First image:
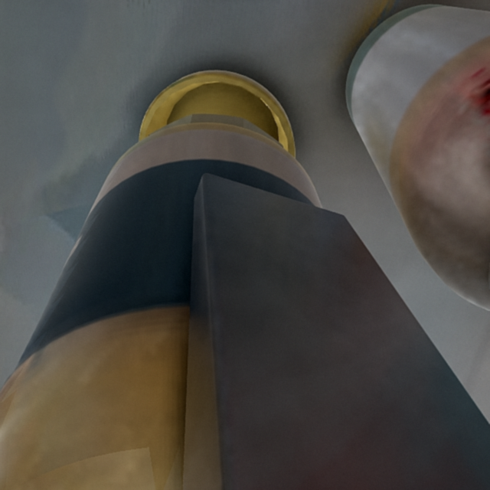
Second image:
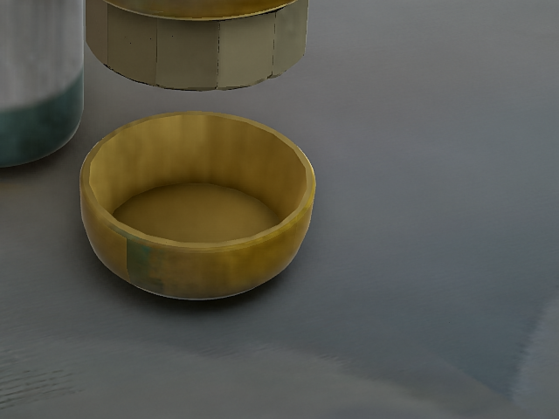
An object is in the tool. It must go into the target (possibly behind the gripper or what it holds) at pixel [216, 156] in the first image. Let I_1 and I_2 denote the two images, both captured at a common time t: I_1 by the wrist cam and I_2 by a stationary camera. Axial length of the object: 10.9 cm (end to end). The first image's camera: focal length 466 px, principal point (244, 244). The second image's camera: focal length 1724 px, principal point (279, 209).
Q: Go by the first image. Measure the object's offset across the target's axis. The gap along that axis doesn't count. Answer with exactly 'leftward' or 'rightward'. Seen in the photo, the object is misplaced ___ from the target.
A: rightward

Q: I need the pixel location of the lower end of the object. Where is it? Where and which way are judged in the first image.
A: (212, 196)

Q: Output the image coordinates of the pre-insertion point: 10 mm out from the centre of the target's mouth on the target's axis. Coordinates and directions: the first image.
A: (212, 165)

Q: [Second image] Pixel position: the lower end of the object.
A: (197, 44)

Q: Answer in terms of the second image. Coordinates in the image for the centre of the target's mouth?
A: (198, 176)

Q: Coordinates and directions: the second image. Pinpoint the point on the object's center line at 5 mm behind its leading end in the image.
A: (198, 26)

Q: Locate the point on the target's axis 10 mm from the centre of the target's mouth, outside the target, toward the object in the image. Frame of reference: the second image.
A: (199, 144)

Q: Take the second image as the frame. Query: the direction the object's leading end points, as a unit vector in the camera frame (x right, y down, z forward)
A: [-0.05, 0.86, 0.50]

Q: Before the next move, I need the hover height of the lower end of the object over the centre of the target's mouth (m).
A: 0.0377

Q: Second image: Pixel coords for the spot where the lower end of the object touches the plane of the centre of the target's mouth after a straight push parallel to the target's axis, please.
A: (192, 168)

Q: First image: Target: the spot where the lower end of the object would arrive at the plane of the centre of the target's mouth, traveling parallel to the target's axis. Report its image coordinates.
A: (225, 157)

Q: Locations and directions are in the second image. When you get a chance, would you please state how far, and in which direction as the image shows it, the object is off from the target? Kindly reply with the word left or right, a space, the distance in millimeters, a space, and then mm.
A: left 1.6 mm

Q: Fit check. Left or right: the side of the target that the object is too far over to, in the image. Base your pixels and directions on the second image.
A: Left

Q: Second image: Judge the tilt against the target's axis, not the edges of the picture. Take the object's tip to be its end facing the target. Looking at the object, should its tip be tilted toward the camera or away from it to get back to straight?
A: away
